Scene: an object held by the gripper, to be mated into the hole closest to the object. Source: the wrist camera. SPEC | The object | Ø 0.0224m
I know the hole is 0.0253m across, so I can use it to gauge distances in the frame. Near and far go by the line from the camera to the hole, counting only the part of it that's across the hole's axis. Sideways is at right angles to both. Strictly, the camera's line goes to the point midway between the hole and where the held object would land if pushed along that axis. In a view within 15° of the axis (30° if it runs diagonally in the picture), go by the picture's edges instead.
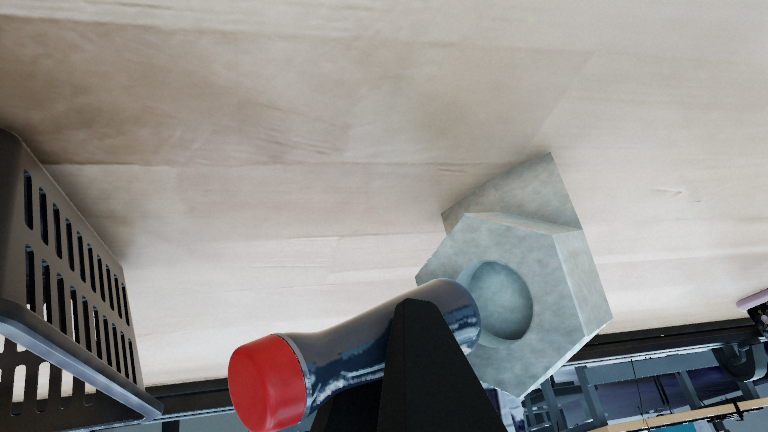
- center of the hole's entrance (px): (490,303)
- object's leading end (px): (449,316)
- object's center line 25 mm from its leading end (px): (385,340)
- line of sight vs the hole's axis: 28°
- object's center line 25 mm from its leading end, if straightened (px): (397,335)
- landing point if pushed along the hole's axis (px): (466,310)
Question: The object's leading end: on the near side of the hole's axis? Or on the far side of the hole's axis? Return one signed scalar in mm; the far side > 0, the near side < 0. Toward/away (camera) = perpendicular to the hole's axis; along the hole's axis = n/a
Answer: 8
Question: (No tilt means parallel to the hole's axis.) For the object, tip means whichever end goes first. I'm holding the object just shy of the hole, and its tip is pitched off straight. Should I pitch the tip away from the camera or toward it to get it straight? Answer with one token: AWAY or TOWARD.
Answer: AWAY
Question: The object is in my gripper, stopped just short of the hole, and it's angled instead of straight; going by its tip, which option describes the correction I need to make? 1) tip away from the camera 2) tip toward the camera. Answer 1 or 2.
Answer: 1
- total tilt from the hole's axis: 10°
